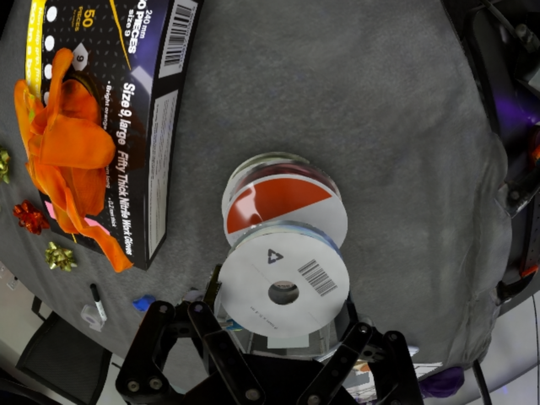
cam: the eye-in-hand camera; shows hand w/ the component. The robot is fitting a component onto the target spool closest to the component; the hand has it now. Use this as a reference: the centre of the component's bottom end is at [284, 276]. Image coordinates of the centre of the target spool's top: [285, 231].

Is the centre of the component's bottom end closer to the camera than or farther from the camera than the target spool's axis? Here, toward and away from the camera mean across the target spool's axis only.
farther

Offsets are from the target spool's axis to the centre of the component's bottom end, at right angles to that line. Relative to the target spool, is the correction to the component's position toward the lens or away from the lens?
Toward the lens

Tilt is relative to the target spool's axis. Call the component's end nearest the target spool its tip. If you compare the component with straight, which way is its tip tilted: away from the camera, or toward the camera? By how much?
Away from the camera, 16 degrees

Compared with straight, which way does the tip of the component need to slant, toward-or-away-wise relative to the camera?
Toward the camera

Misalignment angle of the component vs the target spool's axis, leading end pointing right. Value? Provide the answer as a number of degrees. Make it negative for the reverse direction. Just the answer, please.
-1

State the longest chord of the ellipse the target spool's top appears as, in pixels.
125

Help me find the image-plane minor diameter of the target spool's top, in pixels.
97

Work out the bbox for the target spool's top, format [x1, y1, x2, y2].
[223, 175, 347, 272]

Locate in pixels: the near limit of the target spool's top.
[286, 174]

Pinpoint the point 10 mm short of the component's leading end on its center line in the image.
[284, 284]

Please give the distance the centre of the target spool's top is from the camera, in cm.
20.3 cm

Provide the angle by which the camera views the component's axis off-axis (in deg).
33

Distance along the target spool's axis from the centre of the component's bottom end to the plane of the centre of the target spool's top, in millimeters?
40.8 mm

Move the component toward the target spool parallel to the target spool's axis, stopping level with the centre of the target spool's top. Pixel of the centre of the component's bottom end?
[285, 237]

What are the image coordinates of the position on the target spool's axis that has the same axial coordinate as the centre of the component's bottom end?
[284, 270]

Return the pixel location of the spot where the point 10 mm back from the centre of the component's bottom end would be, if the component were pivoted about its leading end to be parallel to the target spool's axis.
[284, 287]

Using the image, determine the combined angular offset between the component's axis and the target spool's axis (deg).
16
